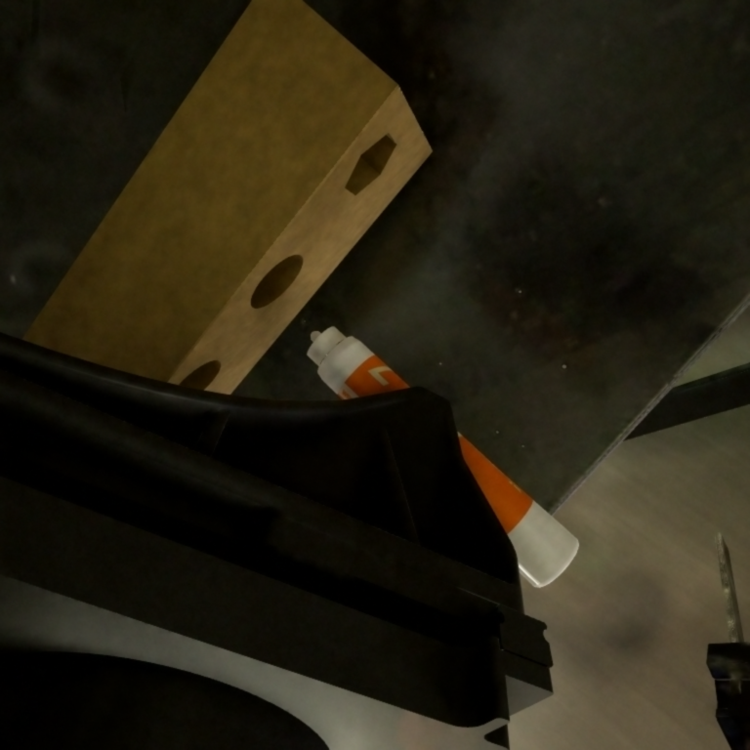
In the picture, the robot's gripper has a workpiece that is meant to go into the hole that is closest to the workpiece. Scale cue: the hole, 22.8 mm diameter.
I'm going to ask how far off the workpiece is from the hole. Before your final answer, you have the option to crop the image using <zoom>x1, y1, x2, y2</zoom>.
<zoom>190, 210, 440, 460</zoom>
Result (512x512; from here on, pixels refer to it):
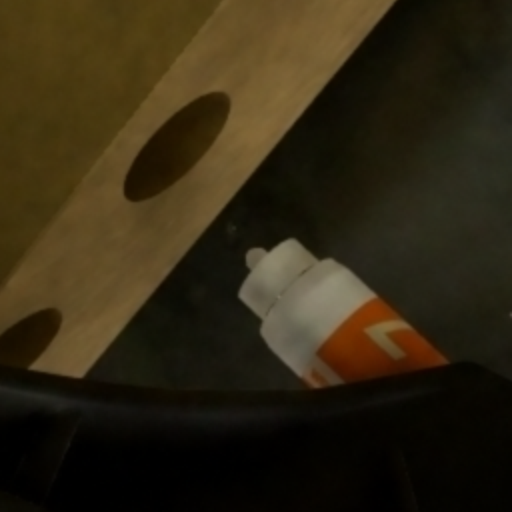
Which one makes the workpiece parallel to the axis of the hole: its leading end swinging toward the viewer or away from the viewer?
Toward
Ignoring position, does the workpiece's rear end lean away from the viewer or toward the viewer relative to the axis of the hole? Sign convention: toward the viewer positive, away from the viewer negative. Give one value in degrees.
2.4
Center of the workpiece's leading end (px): (249, 251)
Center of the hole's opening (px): (178, 147)
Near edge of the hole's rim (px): (159, 128)
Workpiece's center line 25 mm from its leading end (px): (365, 361)
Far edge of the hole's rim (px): (195, 164)
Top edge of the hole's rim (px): (229, 95)
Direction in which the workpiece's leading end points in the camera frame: [-0.72, -0.68, 0.15]
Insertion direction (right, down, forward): [-0.72, -0.69, 0.11]
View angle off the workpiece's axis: 73.6 deg
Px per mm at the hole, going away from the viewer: 2.2
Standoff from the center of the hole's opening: 20 mm
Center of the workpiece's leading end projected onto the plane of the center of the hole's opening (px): (160, 165)
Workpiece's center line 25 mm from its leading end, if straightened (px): (364, 363)
